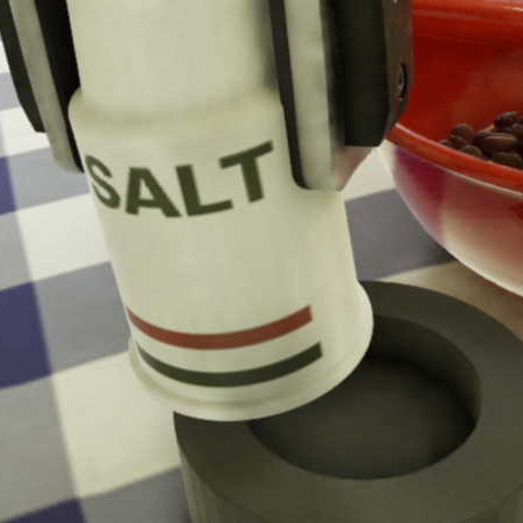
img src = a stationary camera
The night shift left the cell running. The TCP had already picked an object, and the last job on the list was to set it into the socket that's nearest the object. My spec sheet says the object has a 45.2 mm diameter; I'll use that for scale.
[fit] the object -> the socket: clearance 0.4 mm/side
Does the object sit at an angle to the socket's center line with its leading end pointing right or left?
right
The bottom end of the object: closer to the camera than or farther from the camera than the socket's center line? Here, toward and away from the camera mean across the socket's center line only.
farther
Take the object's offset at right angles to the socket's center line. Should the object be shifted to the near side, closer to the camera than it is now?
Yes
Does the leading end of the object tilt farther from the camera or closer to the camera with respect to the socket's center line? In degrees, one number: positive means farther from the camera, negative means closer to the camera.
1
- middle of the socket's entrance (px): (358, 387)
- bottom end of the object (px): (251, 336)
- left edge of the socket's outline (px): (239, 393)
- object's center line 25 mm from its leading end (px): (225, 224)
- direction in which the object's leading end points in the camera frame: [0.18, 0.80, 0.57]
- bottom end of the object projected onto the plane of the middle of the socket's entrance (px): (256, 388)
